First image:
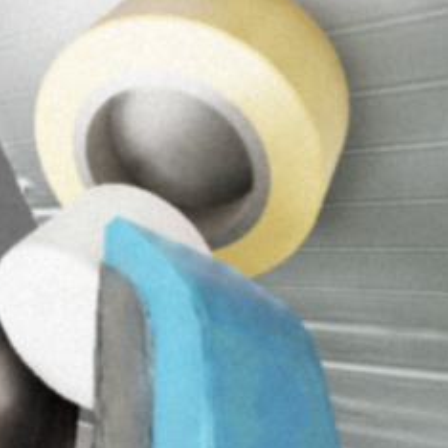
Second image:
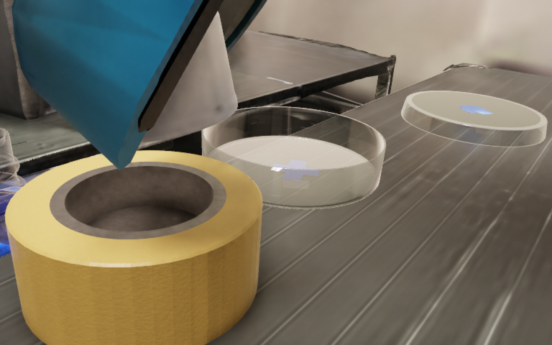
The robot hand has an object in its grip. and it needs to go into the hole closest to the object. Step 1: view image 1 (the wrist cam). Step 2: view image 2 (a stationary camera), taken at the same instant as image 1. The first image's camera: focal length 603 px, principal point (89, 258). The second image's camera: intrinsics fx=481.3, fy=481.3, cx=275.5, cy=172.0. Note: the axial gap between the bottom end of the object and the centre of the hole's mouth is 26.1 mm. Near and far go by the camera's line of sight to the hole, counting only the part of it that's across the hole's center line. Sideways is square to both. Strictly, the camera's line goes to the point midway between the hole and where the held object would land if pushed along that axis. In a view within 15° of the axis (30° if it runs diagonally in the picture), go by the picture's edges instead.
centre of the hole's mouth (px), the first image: (164, 169)
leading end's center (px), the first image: (136, 268)
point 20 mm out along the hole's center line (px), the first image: (130, 217)
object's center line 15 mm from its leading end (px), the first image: (97, 305)
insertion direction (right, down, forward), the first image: [0.45, -0.62, 0.65]
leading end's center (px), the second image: (163, 117)
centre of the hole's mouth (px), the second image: (141, 194)
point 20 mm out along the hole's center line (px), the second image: (138, 131)
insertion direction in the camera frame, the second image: [-0.07, 0.91, 0.41]
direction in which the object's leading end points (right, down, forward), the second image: [0.13, 0.91, 0.40]
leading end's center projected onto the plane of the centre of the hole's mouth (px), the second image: (166, 203)
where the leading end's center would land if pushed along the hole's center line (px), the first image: (178, 202)
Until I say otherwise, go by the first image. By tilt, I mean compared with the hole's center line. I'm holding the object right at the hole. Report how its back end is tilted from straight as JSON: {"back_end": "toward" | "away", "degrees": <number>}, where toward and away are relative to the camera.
{"back_end": "toward", "degrees": 2}
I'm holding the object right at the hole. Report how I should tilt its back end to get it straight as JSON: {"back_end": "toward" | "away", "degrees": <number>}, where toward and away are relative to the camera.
{"back_end": "away", "degrees": 2}
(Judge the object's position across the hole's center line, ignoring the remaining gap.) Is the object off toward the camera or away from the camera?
away from the camera
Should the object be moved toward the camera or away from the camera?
toward the camera
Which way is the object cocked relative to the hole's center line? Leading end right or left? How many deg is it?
11 deg right
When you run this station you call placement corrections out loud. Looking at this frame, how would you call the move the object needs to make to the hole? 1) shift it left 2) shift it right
1
